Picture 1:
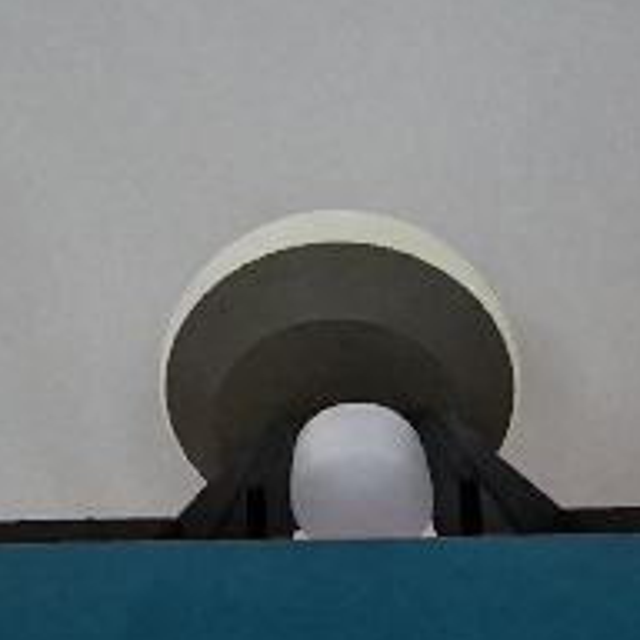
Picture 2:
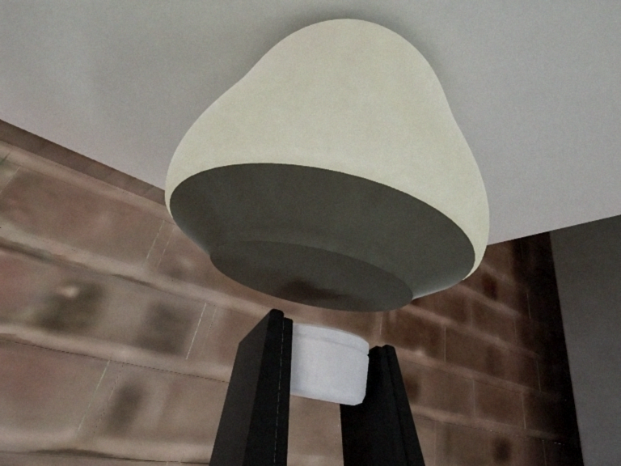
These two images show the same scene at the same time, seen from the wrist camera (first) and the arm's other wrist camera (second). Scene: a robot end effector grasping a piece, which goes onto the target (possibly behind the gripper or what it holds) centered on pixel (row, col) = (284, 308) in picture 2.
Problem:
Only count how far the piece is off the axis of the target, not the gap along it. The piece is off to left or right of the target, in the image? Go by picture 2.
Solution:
Right
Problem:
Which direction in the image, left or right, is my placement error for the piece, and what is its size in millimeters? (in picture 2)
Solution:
Right, 7.1 mm
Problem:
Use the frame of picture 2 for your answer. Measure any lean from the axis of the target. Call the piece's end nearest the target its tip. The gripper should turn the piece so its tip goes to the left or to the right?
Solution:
So the tip goes to the right.
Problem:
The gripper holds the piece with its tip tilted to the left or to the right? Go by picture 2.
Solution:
The tip is tilted to the left.
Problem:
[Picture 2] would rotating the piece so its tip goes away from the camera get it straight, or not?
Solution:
no
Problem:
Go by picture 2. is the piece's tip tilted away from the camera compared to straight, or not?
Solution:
yes
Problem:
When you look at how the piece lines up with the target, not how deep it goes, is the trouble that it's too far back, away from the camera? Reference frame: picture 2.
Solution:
No
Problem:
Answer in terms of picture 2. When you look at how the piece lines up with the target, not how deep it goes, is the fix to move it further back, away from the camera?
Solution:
Yes
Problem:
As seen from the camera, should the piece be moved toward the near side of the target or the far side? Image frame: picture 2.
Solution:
far
